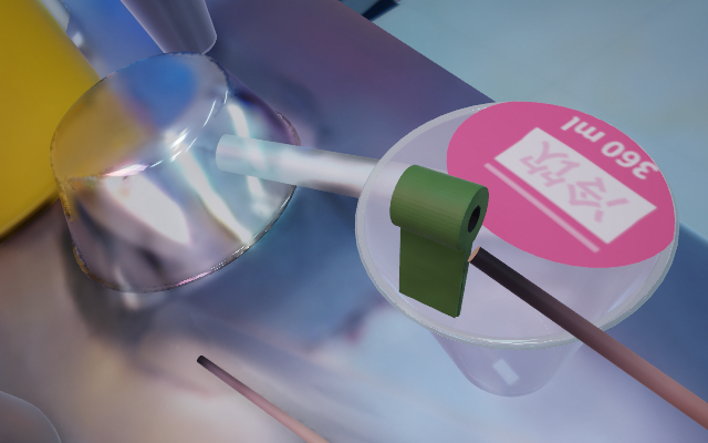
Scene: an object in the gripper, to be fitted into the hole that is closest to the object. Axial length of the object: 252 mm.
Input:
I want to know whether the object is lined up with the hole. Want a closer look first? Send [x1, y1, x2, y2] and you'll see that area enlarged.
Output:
[370, 170, 570, 370]
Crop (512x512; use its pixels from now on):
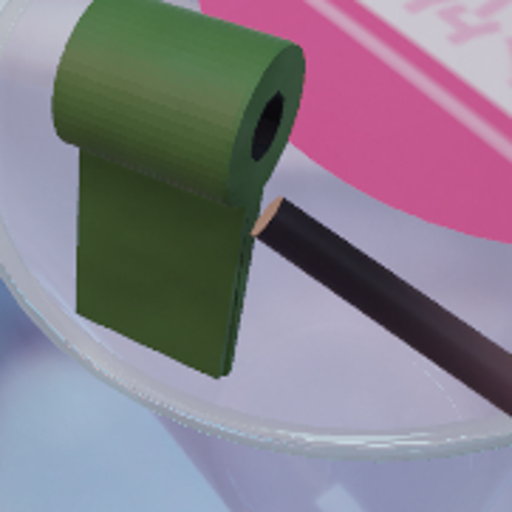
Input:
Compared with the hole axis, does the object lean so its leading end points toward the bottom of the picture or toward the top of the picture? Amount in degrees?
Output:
up, 15°
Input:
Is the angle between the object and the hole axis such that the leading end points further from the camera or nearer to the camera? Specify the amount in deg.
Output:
nearer, 27°
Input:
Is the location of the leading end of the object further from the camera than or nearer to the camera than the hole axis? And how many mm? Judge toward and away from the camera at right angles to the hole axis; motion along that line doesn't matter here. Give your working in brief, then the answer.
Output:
Leading end at (266, 215), hole at (267, 127)
Gap along the axis ≈ 4.3 mm
Pushed straight in, it lands at (224, 199)
Its miss has a component of 14.2 px nearer to the camera
Scale that way ≈ 3.12 px/mm
Offset = 14.2 / 3.12 = 4.6 mm
Answer: nearer, 4.6 mm
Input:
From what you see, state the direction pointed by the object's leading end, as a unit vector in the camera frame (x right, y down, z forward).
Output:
[-0.82, -0.57, 0.03]
